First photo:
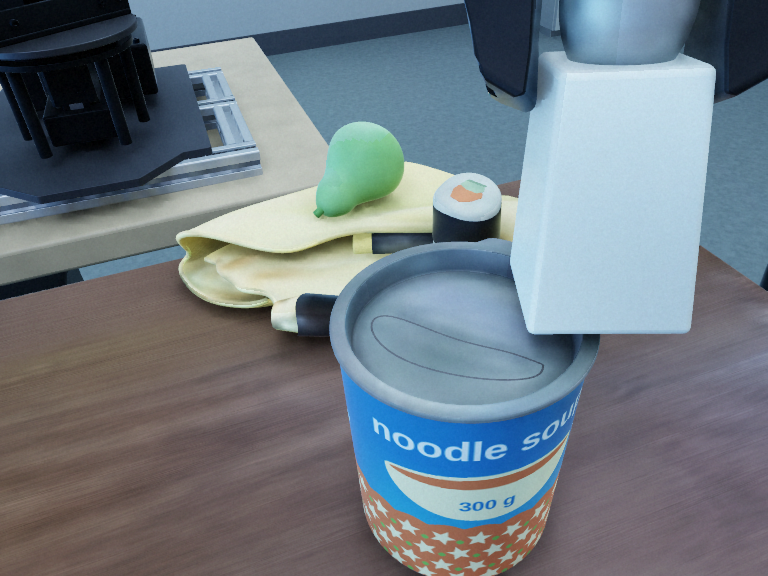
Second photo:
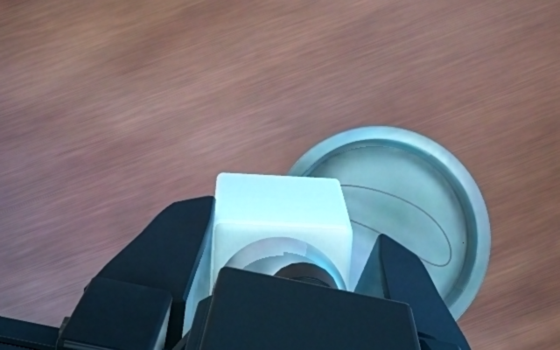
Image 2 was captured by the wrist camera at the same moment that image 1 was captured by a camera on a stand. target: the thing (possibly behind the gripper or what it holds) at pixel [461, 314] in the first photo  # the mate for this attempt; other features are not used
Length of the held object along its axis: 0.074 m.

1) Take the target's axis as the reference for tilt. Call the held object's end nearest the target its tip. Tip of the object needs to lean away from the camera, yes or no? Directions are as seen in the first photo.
Yes
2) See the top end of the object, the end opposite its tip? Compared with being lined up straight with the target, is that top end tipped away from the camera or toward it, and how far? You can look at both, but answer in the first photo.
Away from the camera, 9.6 degrees.
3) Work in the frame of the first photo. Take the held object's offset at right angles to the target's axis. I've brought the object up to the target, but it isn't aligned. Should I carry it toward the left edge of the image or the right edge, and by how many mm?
The left edge, 30.1 mm
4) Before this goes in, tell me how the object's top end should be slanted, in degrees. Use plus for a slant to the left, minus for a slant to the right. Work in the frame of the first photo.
-2.3°
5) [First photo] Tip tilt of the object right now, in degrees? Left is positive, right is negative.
-2.3°
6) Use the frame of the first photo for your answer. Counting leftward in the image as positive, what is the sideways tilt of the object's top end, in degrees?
2.3°
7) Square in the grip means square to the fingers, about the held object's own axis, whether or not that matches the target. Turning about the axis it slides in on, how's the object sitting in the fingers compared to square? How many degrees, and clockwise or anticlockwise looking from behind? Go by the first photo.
9.1 degrees anticlockwise
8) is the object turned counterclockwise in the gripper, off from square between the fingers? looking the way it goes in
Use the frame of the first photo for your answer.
yes
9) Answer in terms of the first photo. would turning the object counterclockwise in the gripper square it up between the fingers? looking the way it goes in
no
